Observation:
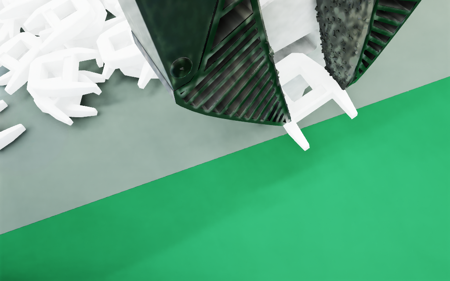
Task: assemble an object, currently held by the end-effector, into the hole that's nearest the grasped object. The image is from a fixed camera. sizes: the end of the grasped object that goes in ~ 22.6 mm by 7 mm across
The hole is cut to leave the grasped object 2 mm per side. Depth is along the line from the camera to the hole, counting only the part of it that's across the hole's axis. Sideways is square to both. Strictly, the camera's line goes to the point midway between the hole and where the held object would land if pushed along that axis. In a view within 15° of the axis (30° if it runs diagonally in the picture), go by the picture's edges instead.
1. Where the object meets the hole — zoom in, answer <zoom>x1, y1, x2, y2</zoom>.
<zoom>190, 0, 370, 180</zoom>
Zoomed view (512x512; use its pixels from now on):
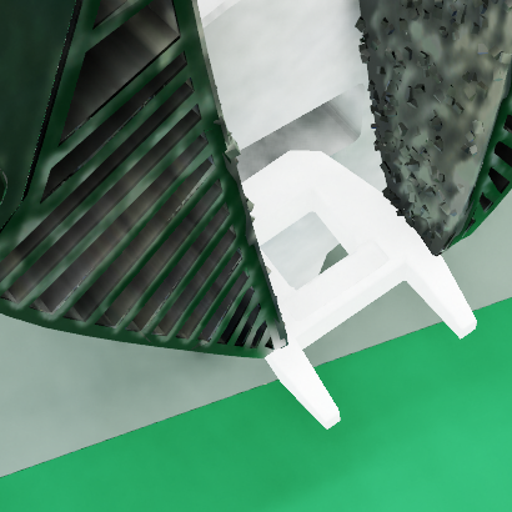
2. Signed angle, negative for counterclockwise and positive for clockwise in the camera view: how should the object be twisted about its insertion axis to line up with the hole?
10°
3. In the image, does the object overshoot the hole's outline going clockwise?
No.
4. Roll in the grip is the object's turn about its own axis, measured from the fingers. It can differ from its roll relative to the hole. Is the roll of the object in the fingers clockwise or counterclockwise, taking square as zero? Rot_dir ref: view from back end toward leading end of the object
counterclockwise
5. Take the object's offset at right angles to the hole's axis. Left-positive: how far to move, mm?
-4.1 mm
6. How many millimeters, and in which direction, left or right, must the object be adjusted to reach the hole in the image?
4.1 mm, right
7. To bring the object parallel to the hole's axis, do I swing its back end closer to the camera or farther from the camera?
closer
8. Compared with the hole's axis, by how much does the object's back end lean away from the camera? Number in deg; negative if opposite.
7
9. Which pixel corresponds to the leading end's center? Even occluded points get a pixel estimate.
(253, 186)
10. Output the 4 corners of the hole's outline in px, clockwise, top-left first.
(182, 182), (365, 79), (360, 138), (188, 236)
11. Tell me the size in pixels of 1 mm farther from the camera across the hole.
4.2
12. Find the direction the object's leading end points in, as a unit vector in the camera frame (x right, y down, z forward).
[-0.52, -0.78, 0.35]
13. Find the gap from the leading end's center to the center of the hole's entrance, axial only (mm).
2.0 mm
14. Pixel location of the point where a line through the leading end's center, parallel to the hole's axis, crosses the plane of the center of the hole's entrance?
(245, 175)
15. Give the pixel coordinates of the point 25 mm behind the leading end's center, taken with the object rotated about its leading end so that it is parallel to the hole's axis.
(376, 327)
